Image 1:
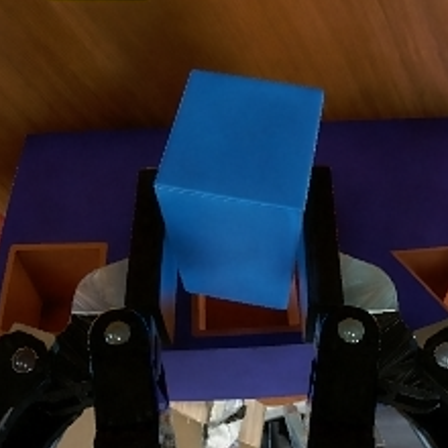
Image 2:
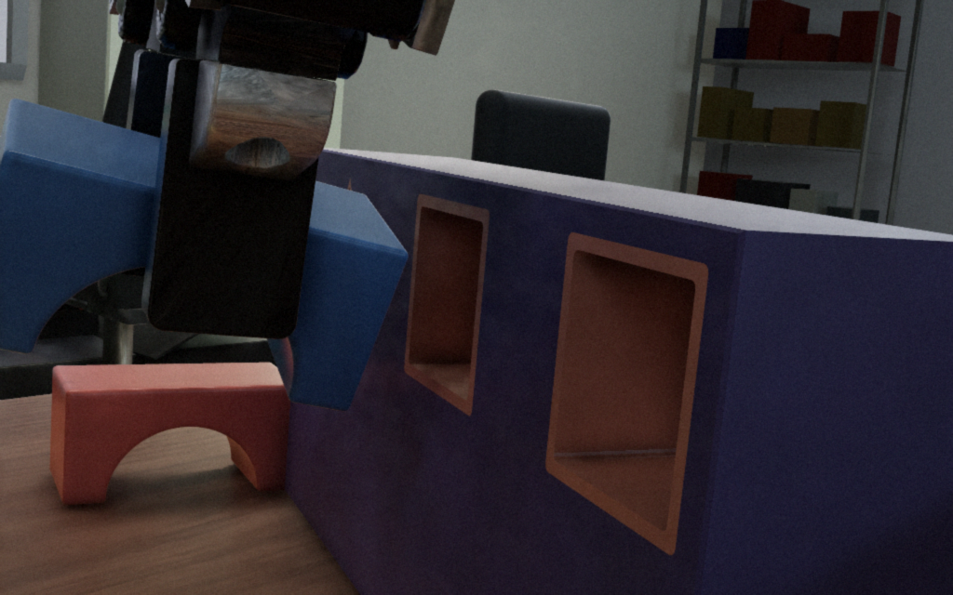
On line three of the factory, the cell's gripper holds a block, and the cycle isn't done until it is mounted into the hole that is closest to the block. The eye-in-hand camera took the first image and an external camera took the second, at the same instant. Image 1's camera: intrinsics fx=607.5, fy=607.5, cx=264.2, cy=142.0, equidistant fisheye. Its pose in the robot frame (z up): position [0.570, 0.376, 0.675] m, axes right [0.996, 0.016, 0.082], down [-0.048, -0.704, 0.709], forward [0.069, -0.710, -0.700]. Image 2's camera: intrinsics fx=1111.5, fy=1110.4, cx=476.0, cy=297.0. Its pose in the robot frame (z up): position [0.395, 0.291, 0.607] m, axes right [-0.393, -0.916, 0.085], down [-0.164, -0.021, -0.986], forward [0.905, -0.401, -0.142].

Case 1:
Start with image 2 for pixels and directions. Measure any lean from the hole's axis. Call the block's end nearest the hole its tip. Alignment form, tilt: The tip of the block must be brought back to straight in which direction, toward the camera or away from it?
The tip must be brought back 3° toward the camera.
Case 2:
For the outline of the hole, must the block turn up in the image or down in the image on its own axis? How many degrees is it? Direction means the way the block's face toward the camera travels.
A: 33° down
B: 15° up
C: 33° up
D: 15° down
B
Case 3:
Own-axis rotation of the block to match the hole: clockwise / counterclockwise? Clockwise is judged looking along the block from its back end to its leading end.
Counterclockwise
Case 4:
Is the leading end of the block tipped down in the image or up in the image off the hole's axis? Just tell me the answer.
Down
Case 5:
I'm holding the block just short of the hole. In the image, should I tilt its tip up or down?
Up
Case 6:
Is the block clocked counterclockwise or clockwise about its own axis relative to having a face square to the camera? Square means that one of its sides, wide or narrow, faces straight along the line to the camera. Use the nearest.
Clockwise
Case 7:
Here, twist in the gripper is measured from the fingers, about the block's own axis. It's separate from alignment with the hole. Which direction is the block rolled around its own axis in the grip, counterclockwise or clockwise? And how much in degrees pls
Clockwise, 12°
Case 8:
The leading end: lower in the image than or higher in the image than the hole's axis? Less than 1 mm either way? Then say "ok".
ok
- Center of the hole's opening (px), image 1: (246, 283)
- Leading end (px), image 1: (246, 253)
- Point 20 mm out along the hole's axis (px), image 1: (246, 246)
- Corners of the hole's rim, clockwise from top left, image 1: (198, 245), (290, 240), (300, 324), (199, 330)
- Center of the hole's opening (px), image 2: (443, 298)
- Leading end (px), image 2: (358, 299)
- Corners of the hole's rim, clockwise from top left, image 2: (421, 205), (483, 222), (467, 402), (408, 362)
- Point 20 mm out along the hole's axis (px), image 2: (333, 295)
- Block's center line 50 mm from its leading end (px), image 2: (55, 228)
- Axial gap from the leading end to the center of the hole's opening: 15.5 mm
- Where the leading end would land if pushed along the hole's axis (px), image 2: (442, 301)
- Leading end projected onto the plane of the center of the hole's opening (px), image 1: (246, 282)
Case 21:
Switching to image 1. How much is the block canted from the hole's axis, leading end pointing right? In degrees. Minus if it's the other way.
0
